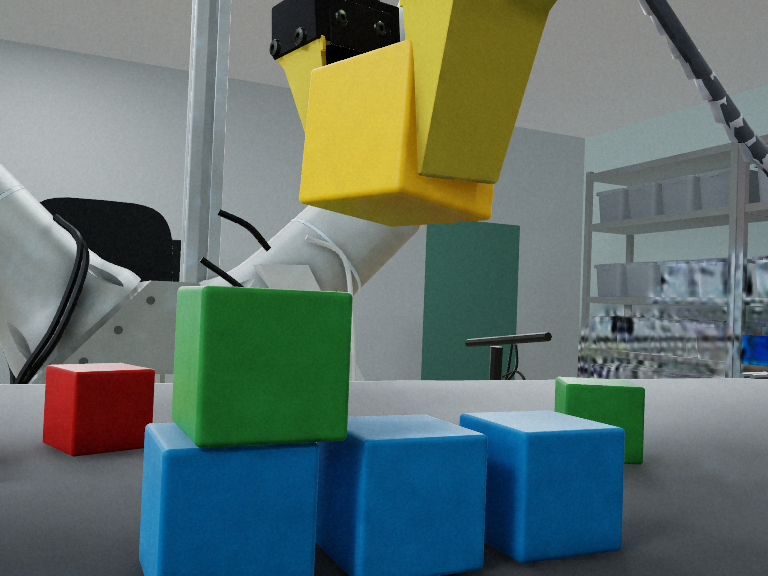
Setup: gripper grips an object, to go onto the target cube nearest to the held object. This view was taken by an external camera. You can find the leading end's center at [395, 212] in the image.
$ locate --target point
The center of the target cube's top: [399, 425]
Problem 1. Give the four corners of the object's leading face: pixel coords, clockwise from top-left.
[296, 203], [399, 191], [493, 221], [391, 227]
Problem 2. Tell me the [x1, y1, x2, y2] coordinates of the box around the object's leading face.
[296, 191, 493, 227]
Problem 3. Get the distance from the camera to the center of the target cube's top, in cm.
16.6 cm
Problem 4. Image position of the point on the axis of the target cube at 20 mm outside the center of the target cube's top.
[402, 338]
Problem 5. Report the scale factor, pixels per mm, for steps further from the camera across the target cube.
0.7
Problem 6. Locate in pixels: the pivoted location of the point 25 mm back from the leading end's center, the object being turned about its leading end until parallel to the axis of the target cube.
[399, 96]
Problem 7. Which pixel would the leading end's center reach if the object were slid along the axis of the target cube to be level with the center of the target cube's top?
[386, 435]
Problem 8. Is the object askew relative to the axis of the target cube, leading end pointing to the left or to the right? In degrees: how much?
Left, 3°
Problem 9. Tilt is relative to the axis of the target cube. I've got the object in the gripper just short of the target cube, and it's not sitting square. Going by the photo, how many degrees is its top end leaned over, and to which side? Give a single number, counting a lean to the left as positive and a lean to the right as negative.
-3°
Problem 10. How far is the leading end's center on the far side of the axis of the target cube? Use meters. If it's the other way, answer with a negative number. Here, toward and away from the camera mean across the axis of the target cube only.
-0.0129
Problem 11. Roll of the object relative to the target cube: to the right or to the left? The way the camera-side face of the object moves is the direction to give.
Right
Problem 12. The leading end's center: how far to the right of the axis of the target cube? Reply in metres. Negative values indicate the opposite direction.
-0.0028
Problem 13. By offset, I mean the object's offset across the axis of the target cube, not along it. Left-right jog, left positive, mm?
-2.8 mm
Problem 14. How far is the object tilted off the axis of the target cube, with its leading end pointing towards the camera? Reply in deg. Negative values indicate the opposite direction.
3
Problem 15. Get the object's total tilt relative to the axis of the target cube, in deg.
4°
